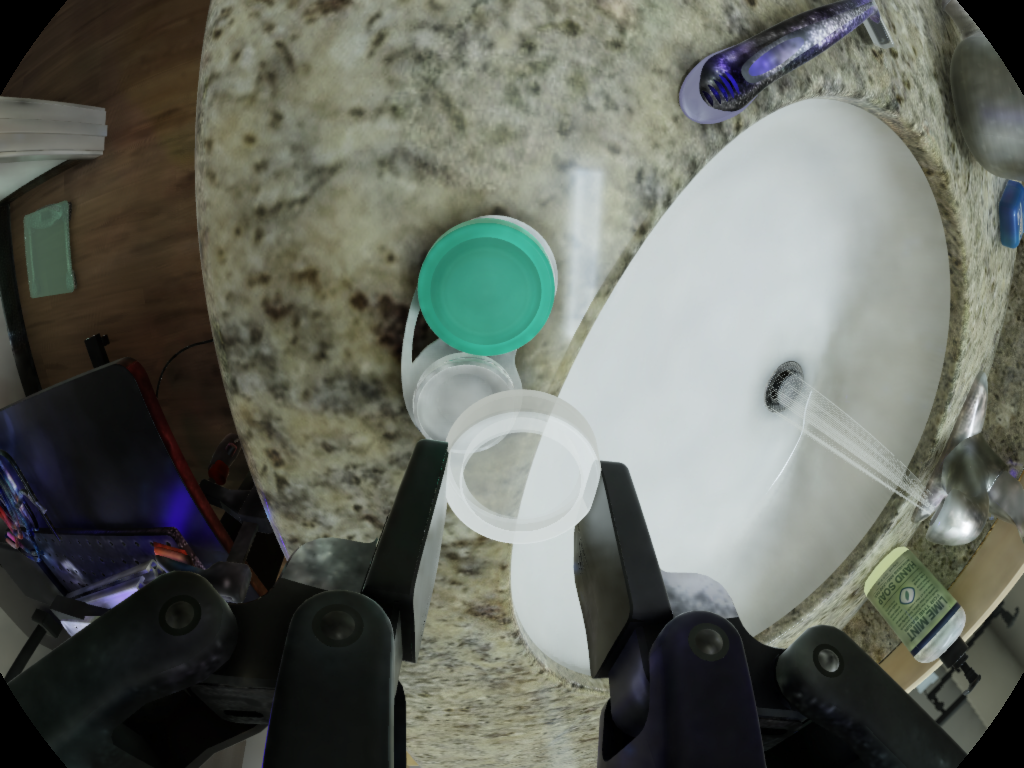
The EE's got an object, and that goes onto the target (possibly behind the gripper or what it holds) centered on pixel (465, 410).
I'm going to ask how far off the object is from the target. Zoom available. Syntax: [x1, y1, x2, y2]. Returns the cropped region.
[400, 300, 670, 570]
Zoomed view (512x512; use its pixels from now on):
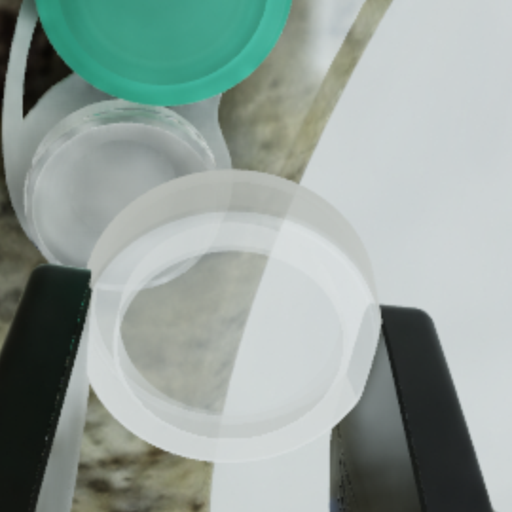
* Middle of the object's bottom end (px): (229,307)
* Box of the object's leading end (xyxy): [82, 168, 374, 422]
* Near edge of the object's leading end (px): (209,169)
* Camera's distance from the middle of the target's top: 10.3 cm
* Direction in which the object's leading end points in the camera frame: [0.00, -0.32, 0.95]
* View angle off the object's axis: 30°
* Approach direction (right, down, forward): [-0.15, -0.41, 0.90]
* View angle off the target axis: 28°
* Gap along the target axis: 24.5 mm
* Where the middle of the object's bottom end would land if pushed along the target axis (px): (199,202)
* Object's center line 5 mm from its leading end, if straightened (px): (237,335)
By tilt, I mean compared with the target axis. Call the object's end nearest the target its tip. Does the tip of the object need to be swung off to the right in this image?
No.
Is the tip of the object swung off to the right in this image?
Yes.
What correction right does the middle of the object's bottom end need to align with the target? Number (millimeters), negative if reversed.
-10.1
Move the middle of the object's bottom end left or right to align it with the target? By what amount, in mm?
Left, 10.1 mm
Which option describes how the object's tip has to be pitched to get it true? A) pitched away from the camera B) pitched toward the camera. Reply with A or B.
B
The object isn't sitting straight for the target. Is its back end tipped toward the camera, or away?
Toward
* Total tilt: 10°
